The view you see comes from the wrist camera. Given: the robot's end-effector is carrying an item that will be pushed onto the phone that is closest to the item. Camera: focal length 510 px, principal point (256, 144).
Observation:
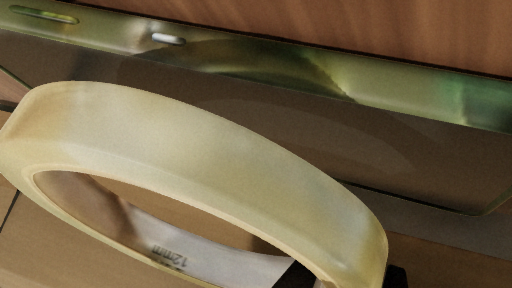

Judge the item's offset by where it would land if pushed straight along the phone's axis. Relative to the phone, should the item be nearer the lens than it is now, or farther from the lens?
Farther

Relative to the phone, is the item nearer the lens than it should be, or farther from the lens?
Nearer

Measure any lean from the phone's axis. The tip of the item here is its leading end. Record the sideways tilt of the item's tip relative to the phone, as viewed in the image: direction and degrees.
Right, 4°

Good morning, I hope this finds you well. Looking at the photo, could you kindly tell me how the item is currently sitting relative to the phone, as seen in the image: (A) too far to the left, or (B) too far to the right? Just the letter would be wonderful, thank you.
B

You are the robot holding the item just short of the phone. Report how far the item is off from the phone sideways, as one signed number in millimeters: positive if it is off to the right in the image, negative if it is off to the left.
+0.7 mm

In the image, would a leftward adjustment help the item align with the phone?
Yes

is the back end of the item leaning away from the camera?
no

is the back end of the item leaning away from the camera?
no

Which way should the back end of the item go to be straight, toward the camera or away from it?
Away from the camera, by 11°.
